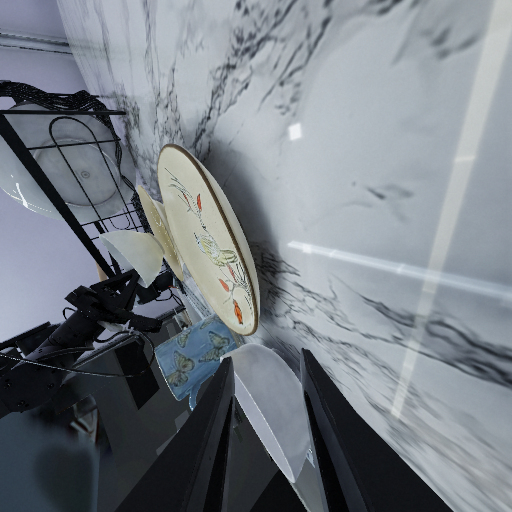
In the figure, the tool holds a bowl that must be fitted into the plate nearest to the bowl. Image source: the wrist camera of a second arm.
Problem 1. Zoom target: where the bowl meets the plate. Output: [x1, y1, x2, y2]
[70, 150, 230, 310]
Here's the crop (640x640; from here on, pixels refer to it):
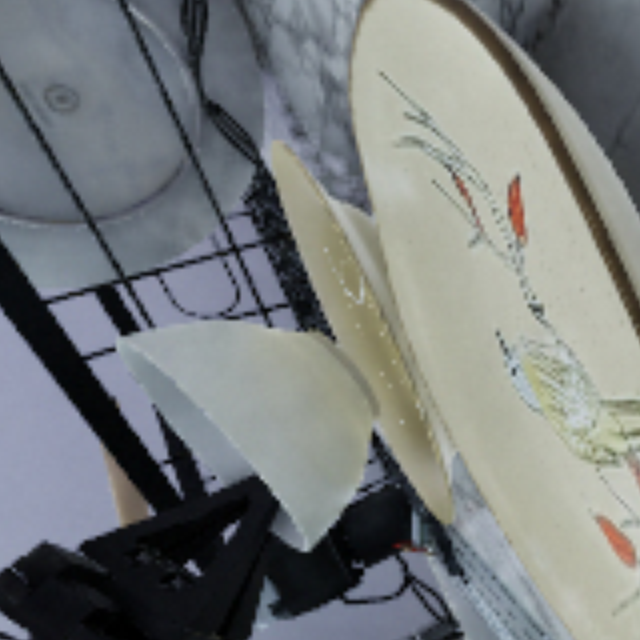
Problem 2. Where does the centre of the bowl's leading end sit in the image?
[344, 375]
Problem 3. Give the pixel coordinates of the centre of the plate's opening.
[361, 348]
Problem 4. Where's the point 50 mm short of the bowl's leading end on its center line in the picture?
[247, 433]
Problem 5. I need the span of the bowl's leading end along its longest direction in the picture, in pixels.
113 px
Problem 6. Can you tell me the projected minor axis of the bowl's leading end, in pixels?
31 px
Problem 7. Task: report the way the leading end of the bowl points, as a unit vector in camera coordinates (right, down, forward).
[0.58, -0.57, 0.58]
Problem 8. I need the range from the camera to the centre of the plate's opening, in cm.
41.9 cm
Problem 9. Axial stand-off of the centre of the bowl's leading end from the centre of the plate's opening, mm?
12.5 mm
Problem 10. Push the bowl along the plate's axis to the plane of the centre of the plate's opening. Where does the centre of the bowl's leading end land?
[370, 366]
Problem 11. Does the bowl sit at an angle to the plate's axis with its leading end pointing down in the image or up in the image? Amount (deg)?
up, 12°
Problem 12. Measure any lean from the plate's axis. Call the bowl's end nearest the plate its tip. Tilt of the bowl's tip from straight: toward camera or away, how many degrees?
Away, 12°
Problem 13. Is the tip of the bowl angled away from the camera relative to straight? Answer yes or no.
yes
